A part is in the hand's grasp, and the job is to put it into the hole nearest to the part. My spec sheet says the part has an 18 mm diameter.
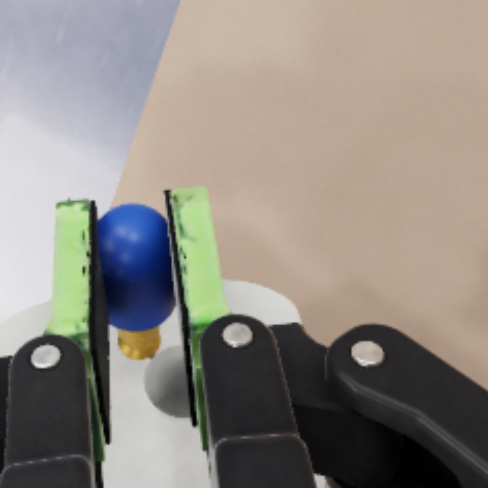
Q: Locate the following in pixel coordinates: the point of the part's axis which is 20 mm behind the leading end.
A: (135, 291)

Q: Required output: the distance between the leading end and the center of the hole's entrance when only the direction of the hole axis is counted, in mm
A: 19.2 mm

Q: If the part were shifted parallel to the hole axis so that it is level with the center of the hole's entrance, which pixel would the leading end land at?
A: (142, 390)

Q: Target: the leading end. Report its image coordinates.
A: (139, 345)

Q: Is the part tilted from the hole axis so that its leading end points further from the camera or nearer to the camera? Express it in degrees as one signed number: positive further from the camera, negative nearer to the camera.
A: 0

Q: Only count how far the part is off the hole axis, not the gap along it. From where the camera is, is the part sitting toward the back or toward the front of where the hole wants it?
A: front

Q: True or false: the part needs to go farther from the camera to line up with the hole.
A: True

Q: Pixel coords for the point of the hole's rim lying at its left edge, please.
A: (143, 380)
